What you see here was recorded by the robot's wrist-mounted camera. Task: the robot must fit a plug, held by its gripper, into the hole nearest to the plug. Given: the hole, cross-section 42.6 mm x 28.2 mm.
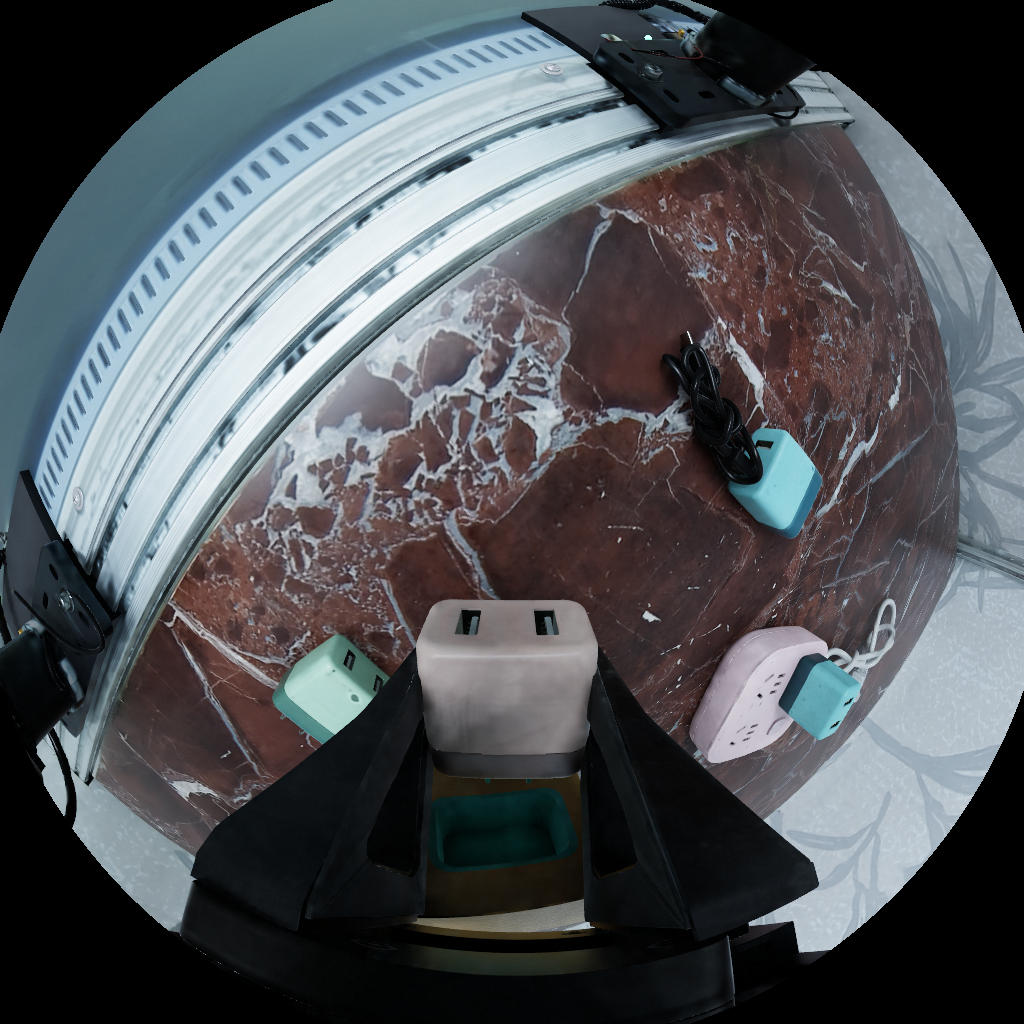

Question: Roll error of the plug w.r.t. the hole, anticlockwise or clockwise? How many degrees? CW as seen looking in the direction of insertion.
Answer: Clockwise, 10 degrees

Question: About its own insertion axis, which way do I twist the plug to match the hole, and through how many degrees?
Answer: Counterclockwise, through 10 degrees.

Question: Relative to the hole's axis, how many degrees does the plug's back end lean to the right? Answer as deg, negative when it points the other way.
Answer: -1

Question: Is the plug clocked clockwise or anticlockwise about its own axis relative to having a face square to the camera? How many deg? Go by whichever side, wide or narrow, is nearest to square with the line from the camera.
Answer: Clockwise, 1 degree

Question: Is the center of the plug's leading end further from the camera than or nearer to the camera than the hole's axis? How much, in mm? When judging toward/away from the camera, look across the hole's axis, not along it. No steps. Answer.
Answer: Further, 10.0 mm

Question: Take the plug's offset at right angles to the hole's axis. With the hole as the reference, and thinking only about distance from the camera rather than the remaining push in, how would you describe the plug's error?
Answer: Further from the camera than the target

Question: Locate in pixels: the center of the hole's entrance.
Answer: [500, 828]

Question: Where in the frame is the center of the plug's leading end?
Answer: [508, 777]

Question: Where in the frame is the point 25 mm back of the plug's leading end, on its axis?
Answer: [507, 728]

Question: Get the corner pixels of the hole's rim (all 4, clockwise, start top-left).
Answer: [434, 800], [552, 789], [573, 851], [438, 867]

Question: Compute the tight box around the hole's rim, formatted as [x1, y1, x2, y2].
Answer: [434, 789, 573, 867]

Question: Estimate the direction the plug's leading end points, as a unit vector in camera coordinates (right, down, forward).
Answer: [0.00, 0.97, 0.23]

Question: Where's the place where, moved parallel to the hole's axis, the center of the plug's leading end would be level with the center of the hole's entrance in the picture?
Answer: [507, 806]

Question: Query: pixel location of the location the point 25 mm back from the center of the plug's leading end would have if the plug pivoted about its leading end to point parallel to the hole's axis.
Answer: [510, 727]

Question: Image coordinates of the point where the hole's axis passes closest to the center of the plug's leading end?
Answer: [500, 802]
